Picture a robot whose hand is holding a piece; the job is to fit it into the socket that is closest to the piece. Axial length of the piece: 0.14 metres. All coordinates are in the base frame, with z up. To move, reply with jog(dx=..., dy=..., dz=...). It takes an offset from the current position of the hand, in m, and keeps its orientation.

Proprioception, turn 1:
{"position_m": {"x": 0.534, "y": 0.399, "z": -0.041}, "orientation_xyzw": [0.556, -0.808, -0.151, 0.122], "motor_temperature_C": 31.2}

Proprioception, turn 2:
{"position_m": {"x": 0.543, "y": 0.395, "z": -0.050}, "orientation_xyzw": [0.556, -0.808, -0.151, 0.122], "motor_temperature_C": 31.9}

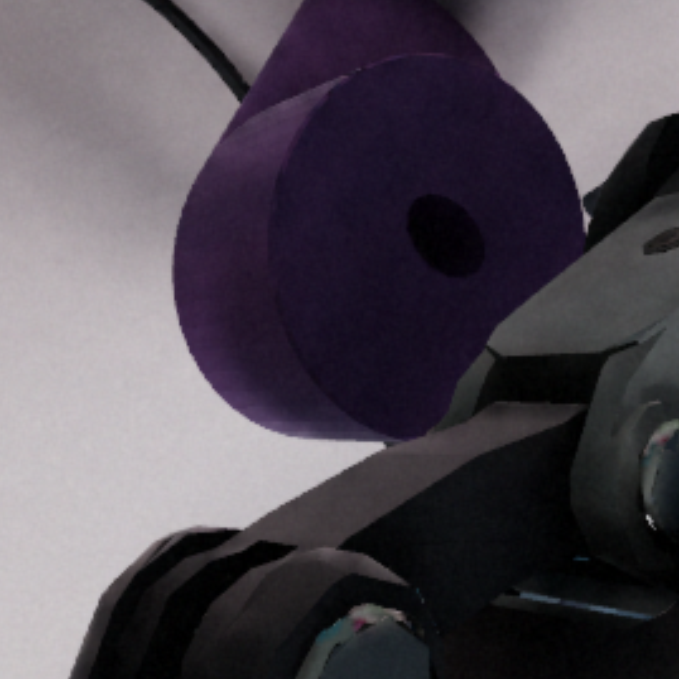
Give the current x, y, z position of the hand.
{"x": 0.543, "y": 0.395, "z": -0.050}
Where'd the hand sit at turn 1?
{"x": 0.534, "y": 0.399, "z": -0.041}
